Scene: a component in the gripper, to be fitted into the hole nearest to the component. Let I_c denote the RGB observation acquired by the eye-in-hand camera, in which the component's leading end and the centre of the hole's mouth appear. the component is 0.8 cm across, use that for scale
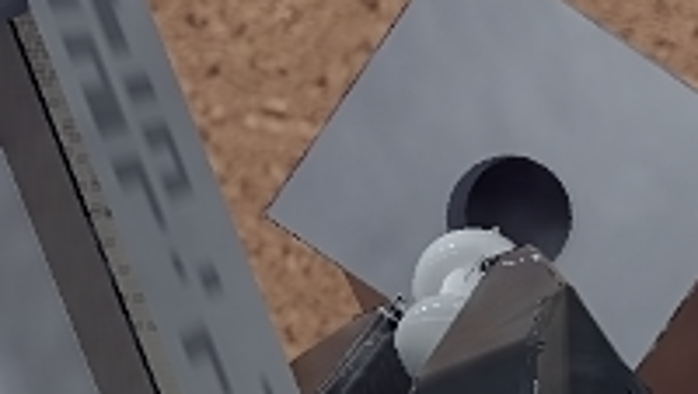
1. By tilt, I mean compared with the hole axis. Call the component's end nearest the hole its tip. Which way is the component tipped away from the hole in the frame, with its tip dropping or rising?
rising

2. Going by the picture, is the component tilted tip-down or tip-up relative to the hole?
tip-up

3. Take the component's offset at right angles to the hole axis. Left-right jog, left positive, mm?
1.7 mm

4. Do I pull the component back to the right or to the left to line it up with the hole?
left

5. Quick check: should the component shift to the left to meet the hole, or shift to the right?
It should shift to the left.

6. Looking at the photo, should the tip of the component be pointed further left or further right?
It should be pointed further left.
